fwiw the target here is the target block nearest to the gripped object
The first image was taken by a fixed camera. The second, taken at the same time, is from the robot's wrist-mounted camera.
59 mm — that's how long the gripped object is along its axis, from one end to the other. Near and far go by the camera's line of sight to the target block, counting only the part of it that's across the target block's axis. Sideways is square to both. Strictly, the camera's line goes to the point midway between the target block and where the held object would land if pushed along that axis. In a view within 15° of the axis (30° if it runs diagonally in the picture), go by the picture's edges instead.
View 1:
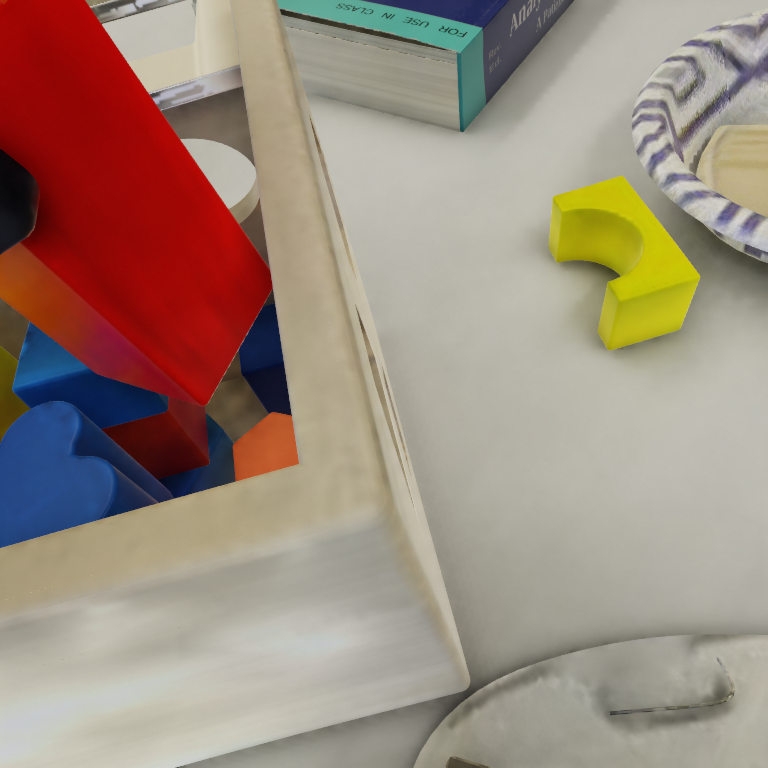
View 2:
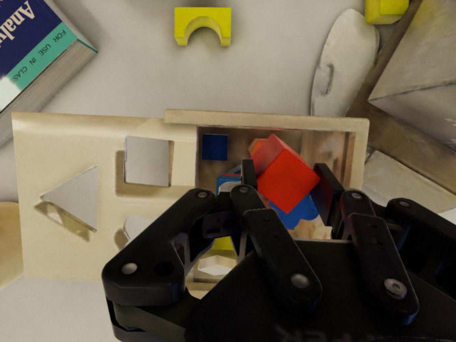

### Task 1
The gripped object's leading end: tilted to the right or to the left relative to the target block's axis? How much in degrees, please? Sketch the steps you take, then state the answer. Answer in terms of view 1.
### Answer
Leading end at (188, 328)
30 mm back along its center line: (79, 215)
If it were straight, that would be at (102, 208)
The difference has a component of 23.4 px to the left
At about 6.73 px/mm, that's 23.4 / 6.73 = 3.5 mm
Its back end leans asin(3.5 / 30) = 7° that way, so its leading end points to the right
Answer: 7° right
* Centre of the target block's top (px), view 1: (277, 453)
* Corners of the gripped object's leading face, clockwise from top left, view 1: (172, 261), (282, 279), (207, 409), (95, 375)
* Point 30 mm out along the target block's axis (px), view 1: (234, 394)
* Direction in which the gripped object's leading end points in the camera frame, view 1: [0.30, 0.50, 0.81]
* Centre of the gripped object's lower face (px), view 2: (273, 158)
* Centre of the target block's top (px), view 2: (265, 152)
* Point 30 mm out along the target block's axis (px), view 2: (269, 155)
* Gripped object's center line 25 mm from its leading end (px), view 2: (278, 167)
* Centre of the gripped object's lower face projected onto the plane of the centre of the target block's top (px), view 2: (264, 152)
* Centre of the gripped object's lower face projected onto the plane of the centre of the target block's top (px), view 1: (277, 453)
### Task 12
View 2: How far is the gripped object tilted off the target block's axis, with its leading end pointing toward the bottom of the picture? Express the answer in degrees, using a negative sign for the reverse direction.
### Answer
-7
